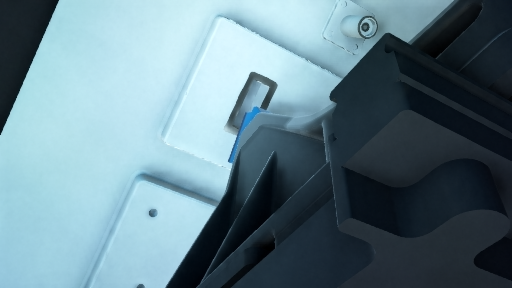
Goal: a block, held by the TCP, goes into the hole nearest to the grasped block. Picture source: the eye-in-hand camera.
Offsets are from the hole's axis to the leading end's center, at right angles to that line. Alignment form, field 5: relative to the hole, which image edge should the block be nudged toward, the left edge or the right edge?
Right edge
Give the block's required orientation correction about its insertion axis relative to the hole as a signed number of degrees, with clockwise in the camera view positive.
2°
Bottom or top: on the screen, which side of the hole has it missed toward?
bottom
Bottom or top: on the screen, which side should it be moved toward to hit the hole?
top
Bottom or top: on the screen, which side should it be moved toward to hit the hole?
top
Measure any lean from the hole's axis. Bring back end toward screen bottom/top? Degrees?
Toward screen bottom, 10°
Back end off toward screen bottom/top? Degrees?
Toward screen top, 10°
